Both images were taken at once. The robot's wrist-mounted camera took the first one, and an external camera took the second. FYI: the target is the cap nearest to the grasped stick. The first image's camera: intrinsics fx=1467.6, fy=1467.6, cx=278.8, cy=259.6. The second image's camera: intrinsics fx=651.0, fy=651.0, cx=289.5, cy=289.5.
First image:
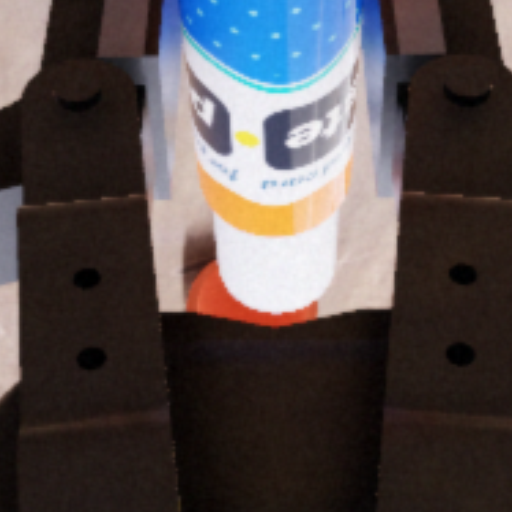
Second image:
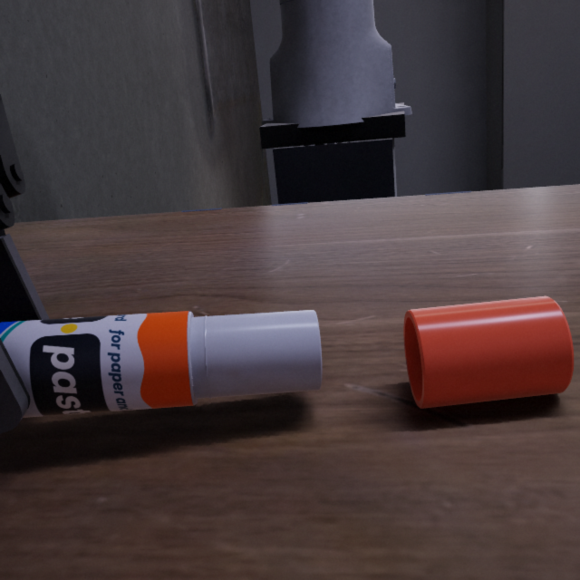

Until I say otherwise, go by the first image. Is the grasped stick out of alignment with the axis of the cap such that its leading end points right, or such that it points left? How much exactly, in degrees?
right, 3.0°
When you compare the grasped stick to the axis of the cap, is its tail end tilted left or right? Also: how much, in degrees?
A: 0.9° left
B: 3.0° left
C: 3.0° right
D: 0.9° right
B
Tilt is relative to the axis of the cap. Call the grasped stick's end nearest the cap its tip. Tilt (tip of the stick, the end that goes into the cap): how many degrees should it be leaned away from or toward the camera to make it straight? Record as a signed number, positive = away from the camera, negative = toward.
-4.2°
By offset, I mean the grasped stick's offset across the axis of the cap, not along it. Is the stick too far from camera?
No
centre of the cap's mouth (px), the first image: x=252, y=305
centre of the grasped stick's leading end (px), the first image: x=276, y=259
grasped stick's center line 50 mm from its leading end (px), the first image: x=273, y=107
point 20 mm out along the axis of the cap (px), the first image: x=256, y=252
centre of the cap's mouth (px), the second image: x=413, y=358
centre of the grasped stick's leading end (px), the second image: x=317, y=349
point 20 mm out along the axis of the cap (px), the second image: x=334, y=367
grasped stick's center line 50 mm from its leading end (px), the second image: x=119, y=362
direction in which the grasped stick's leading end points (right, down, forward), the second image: [1.00, -0.06, 0.07]
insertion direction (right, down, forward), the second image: [0.99, -0.11, -0.01]
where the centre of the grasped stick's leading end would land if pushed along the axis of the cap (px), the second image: x=409, y=339
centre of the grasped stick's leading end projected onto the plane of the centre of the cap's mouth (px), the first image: x=270, y=323
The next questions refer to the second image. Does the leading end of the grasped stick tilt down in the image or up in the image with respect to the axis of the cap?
down
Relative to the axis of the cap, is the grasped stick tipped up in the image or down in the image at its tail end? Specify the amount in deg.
up, 2.2°
